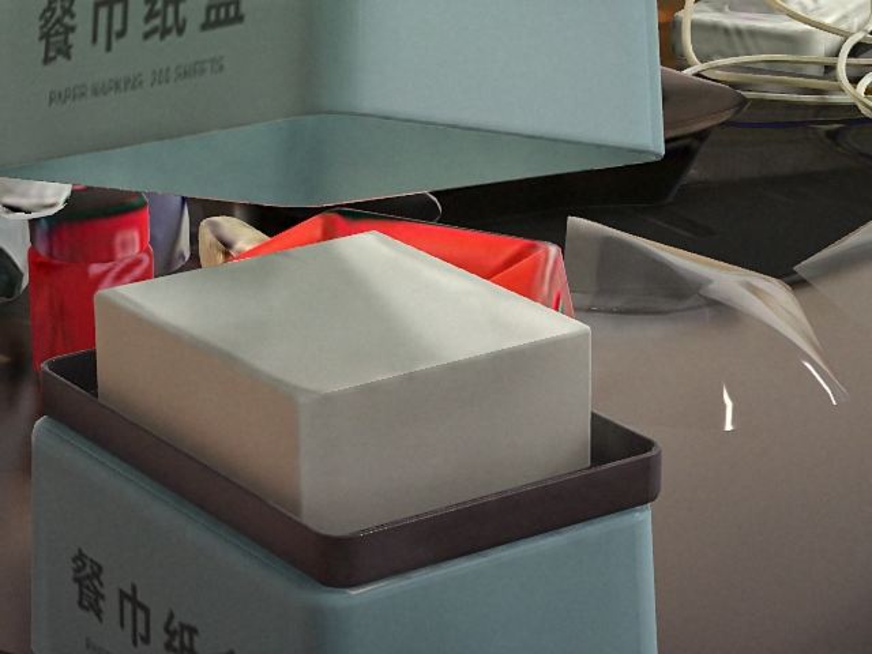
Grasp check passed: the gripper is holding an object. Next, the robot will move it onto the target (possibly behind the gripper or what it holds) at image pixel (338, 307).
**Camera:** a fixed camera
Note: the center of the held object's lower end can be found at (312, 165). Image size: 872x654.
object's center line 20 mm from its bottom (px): (314, 89)
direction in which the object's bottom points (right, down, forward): [-0.02, 1.00, -0.08]
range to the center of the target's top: 86.3 cm
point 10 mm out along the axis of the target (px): (337, 271)
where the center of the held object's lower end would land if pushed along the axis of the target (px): (315, 312)
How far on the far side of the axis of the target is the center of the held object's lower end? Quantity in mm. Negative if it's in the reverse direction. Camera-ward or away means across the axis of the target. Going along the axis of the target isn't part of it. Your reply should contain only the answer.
-3.9
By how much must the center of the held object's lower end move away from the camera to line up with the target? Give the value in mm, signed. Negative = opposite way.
3.9
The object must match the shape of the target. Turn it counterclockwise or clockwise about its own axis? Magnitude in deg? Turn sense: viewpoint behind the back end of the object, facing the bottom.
4° clockwise
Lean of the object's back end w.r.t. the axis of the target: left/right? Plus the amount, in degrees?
2° right
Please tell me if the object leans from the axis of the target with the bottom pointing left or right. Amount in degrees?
2° left
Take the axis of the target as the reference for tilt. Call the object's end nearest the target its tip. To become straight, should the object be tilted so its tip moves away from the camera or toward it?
It should be tilted so its tip moves away from the camera.
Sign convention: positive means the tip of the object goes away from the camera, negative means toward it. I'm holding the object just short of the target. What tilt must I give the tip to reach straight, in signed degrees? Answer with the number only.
24
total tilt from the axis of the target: 24°
